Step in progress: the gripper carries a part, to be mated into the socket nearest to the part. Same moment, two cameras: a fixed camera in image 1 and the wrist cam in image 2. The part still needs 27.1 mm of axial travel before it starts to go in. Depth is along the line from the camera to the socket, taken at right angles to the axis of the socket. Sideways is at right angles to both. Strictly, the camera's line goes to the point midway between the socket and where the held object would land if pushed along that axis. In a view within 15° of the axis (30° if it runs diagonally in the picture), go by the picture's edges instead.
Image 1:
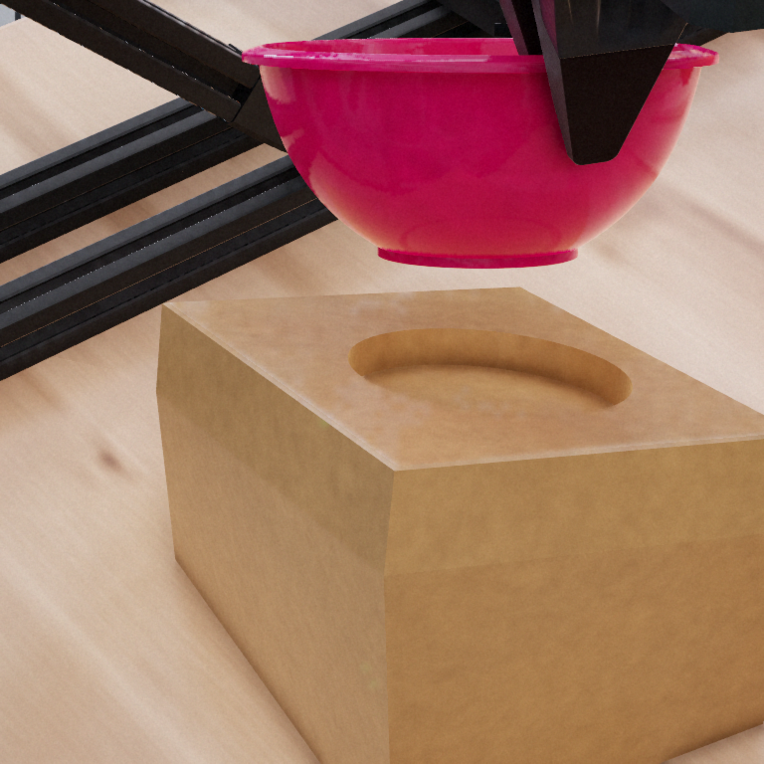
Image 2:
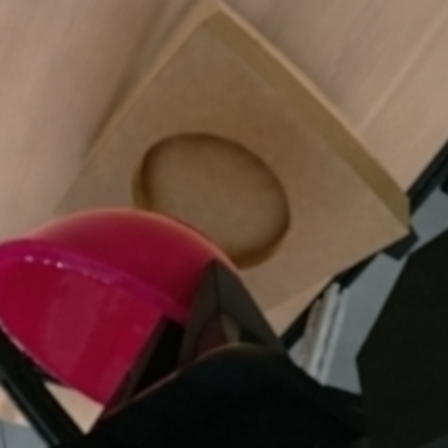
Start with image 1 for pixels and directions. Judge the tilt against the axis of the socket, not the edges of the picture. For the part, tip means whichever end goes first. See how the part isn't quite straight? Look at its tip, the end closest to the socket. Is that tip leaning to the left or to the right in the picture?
Right

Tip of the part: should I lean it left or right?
Left.

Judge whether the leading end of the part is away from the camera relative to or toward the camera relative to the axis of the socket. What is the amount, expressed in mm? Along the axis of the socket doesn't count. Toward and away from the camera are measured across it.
Away, 7.7 mm

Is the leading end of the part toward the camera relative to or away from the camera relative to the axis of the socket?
Away

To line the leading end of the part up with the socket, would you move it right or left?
Right

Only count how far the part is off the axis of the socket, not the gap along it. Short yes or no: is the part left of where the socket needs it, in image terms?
Yes

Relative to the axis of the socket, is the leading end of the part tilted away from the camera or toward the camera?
Toward

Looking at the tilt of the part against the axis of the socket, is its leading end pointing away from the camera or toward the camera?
Toward
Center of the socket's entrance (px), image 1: (490, 369)
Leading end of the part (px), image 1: (477, 255)
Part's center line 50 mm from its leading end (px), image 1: (479, 53)
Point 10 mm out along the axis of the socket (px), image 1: (494, 331)
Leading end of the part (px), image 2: (173, 260)
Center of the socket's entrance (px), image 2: (207, 207)
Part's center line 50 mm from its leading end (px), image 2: (114, 362)
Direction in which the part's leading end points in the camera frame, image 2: [0.41, -0.75, 0.52]
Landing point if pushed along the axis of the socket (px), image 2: (196, 221)
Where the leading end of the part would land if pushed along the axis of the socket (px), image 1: (466, 358)
